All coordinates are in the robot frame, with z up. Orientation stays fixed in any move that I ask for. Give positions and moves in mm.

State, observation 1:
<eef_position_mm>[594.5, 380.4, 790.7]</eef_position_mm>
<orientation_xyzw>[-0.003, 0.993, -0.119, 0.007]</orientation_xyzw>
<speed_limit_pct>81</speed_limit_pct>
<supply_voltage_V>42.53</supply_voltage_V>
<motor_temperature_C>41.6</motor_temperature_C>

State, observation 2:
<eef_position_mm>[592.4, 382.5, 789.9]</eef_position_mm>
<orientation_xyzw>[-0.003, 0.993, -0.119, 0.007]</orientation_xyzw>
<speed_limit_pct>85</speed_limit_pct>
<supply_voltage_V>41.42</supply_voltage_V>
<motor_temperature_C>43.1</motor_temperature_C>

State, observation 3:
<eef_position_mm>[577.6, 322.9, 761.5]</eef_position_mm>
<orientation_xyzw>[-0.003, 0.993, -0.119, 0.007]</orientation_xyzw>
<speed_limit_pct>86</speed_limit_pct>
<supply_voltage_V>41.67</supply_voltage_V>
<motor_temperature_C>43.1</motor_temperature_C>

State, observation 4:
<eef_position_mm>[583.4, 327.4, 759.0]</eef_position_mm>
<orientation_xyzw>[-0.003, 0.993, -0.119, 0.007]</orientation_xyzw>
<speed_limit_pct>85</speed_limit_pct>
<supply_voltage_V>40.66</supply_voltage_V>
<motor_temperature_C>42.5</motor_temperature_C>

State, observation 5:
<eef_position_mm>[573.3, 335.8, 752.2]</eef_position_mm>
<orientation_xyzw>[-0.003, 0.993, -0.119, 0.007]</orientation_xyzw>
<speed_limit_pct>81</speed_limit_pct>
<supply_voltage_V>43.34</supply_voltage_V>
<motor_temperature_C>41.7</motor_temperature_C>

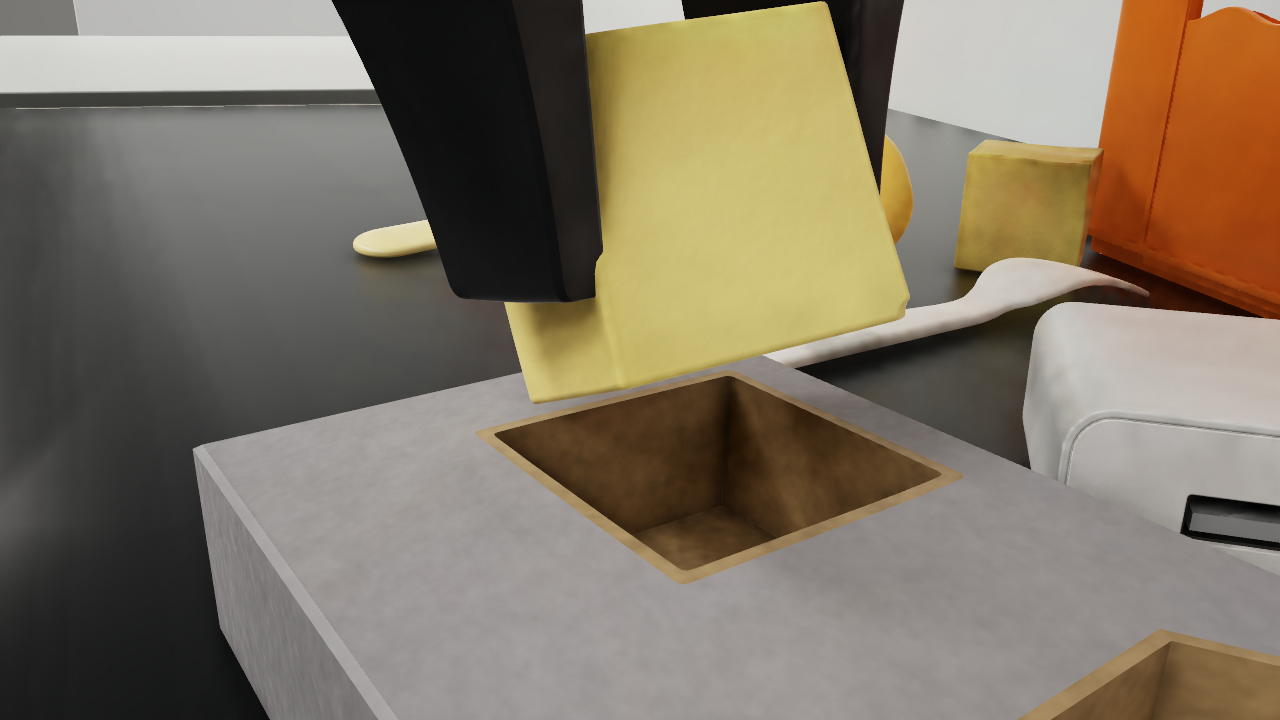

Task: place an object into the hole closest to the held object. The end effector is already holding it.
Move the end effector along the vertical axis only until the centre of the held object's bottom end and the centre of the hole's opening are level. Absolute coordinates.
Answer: [573.3, 335.8, 740.6]
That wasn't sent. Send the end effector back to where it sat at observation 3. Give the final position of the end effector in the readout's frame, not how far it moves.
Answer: [577.6, 322.9, 761.5]
